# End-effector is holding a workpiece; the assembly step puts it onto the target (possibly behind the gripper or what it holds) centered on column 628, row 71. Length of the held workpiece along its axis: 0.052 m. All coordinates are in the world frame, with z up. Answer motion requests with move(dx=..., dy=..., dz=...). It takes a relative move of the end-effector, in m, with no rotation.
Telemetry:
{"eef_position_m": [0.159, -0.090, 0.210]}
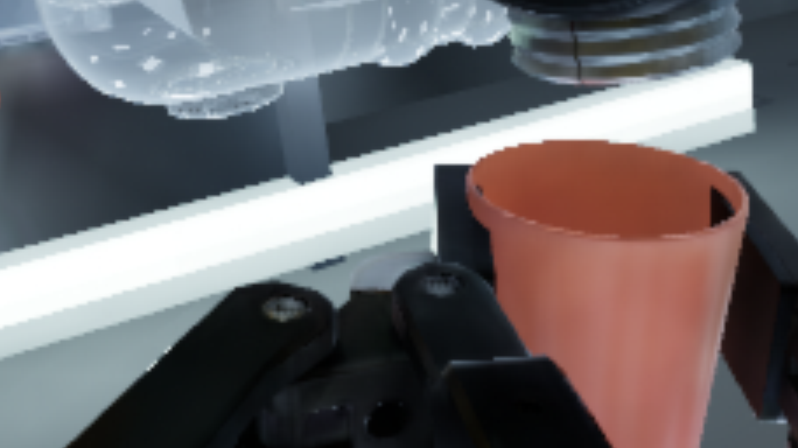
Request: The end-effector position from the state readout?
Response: [0.159, -0.090, 0.210]

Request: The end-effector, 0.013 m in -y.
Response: move(dx=0.000, dy=-0.013, dz=0.000)
